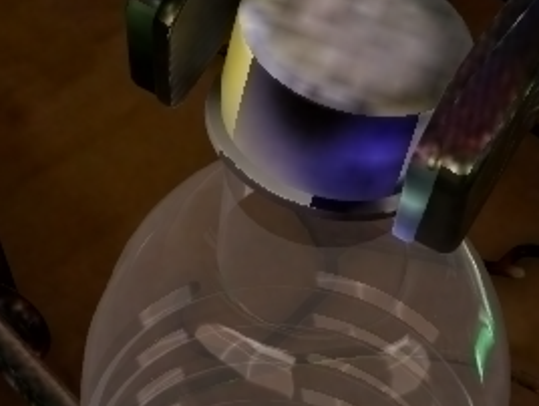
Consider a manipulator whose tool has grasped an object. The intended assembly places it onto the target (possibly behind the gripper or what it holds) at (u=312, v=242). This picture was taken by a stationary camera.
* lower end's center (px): [327, 133]
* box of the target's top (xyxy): [174, 138, 449, 356]
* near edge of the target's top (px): [295, 356]
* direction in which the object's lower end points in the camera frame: [-0.18, 0.69, 0.70]

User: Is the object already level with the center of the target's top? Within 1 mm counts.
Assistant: no
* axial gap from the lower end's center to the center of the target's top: 18 mm
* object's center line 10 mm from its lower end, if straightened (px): [335, 81]
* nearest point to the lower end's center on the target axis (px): [325, 157]

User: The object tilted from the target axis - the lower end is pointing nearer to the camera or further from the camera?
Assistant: nearer

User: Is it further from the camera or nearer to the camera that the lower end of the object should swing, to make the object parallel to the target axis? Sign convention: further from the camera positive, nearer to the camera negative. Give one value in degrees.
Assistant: 7

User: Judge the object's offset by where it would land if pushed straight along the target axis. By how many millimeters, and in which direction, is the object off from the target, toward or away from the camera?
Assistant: 4 mm away from the camera

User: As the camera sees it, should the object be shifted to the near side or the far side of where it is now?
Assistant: the near side

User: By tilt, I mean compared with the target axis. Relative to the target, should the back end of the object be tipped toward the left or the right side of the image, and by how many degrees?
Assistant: Toward the left side, 7 degrees

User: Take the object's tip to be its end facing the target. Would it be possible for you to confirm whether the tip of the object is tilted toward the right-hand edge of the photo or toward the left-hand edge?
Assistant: It is tilted toward the left-hand edge.
